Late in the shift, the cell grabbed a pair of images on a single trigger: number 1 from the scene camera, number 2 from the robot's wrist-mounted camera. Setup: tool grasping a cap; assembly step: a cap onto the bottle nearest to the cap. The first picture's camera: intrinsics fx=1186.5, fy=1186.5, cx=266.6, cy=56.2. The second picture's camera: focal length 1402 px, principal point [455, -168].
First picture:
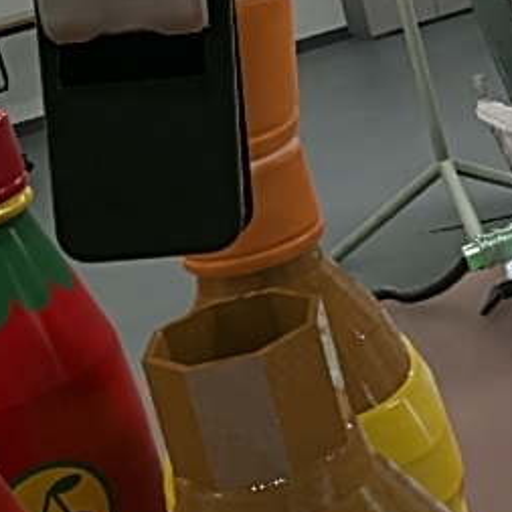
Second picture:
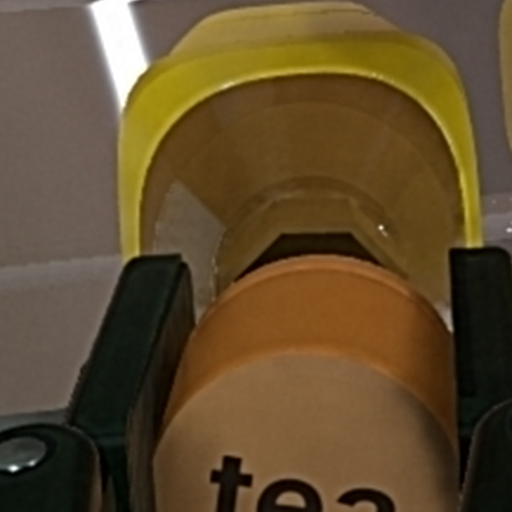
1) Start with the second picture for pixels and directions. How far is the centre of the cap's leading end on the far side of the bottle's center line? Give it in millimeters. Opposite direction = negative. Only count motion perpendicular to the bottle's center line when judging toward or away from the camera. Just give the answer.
0.2
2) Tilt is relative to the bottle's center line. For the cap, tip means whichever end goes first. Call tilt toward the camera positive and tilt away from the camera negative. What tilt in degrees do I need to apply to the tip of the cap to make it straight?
-11.7°
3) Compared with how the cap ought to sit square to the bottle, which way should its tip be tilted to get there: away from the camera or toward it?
Away from the camera
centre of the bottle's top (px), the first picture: [232, 326]
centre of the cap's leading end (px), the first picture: [181, 136]
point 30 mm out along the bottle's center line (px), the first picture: [173, 115]
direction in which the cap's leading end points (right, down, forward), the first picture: [0.04, 0.96, 0.27]
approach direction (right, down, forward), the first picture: [0.25, 0.96, 0.14]
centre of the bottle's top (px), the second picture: [314, 316]
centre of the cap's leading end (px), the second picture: [323, 384]
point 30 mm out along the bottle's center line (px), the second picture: [322, 391]
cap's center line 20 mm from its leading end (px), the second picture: [306, 497]
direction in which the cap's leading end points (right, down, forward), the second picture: [-0.01, -0.15, 0.99]
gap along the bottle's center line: 26.9 mm
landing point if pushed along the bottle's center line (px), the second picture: [315, 318]
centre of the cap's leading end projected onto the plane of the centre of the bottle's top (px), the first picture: [233, 326]
